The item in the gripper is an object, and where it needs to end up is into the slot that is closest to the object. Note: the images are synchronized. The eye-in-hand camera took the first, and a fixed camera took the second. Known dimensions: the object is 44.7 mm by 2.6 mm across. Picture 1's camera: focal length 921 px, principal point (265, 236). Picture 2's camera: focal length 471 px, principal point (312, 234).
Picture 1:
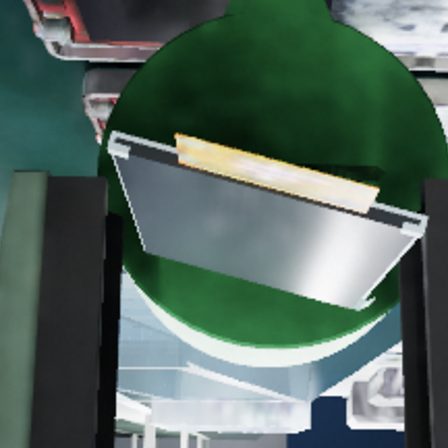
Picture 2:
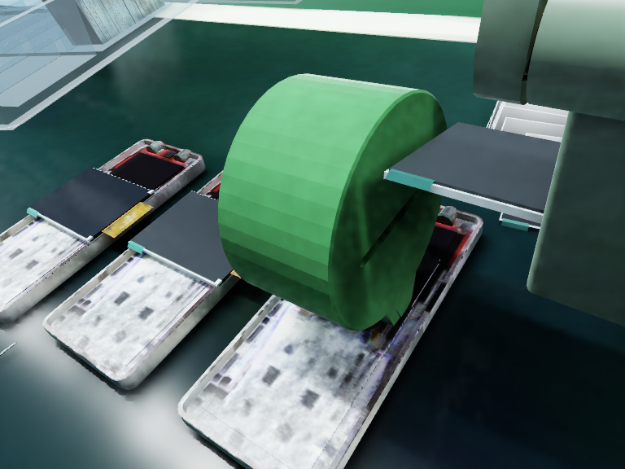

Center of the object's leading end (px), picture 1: (256, 277)
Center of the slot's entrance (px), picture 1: (275, 171)
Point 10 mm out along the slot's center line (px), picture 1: (277, 155)
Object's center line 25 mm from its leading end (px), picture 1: (260, 247)
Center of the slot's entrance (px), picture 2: (398, 216)
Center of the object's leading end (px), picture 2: (421, 147)
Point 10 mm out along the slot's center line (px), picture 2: (430, 225)
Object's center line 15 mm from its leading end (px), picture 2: (477, 160)
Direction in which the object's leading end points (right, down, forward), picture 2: [-0.80, -0.30, 0.51]
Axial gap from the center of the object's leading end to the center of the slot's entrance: 6 mm
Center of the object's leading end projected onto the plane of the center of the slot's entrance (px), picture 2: (401, 143)
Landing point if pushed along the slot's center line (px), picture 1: (255, 282)
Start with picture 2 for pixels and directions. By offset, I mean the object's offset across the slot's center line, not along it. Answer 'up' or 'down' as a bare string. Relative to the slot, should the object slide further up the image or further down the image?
down
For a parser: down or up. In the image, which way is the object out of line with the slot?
up
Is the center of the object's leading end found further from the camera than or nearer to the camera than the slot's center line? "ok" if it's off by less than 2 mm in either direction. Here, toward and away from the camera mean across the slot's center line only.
Nearer
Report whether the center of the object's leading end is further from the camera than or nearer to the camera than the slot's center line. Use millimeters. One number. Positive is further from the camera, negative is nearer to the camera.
-13
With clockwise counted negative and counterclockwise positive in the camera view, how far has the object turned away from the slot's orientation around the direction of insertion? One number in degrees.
-14°
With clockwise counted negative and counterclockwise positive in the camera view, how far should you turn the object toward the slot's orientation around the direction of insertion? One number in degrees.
+14°
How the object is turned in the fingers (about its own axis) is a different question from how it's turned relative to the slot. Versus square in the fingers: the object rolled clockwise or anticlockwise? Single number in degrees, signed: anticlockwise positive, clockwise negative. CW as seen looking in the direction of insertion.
-15
